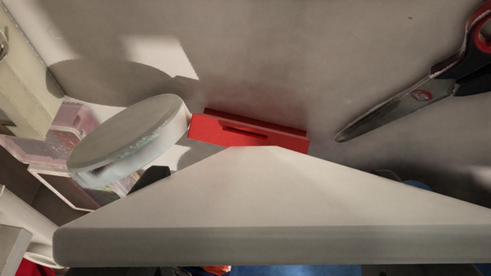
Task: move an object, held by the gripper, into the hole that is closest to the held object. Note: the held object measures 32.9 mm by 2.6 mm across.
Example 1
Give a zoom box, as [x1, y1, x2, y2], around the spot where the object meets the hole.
[190, 80, 320, 210]
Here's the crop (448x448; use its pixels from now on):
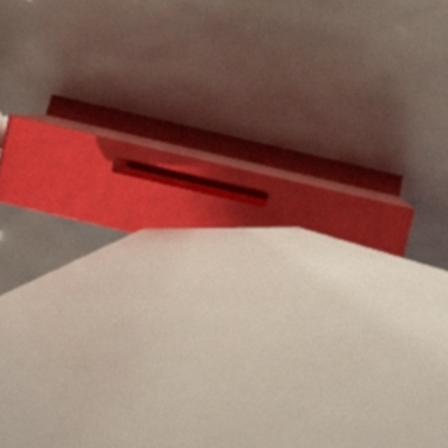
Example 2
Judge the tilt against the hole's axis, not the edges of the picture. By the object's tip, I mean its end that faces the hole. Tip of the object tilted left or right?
Left
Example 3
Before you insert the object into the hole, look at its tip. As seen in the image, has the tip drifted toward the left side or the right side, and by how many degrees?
The left side, 3 degrees
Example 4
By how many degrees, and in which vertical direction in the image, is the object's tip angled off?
3° down
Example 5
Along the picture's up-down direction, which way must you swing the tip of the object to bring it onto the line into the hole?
Upward
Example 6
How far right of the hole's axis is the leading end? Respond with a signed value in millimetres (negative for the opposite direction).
7.1
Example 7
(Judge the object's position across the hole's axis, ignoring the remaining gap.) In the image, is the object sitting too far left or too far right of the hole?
Right
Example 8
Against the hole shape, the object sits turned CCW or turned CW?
CCW
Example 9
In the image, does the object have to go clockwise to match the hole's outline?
Yes.
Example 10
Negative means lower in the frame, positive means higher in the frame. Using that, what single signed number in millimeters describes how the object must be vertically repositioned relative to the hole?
+10.1 mm
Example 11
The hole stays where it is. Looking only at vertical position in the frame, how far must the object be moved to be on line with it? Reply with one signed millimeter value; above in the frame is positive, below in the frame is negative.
+10.1 mm
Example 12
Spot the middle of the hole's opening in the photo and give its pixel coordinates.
[189, 182]
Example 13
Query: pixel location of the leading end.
[220, 234]
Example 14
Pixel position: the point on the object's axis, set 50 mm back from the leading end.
[223, 240]
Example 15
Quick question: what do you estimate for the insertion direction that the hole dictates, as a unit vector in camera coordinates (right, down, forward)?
[0.06, -0.05, 1.00]
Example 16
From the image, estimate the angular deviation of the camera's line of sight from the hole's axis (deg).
4 degrees
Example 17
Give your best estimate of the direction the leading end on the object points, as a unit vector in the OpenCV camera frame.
[0.01, 0.00, 1.00]
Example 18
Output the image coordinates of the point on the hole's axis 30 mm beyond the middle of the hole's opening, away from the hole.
[180, 188]
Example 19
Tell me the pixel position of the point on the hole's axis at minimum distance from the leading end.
[185, 184]
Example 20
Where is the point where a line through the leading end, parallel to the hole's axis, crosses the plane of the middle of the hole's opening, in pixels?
[223, 230]
